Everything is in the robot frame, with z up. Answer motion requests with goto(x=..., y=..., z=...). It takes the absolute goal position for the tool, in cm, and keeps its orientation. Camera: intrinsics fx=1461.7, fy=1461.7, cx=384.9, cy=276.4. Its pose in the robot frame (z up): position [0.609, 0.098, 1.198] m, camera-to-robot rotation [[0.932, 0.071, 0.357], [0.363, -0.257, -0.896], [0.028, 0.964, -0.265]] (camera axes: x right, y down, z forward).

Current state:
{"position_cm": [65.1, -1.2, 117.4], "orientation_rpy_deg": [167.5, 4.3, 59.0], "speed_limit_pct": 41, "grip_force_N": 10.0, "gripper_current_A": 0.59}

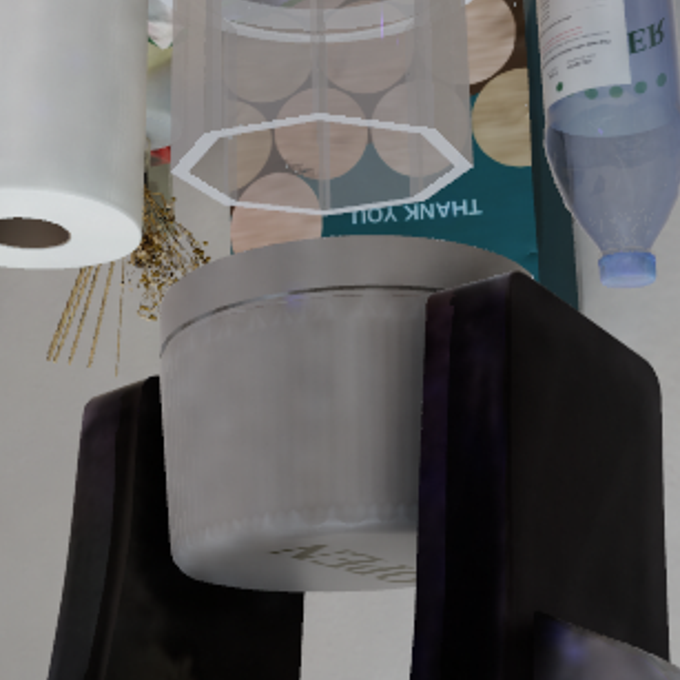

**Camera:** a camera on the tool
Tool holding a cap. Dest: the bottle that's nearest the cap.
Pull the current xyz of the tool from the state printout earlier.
[65.1, -1.2, 117.4]
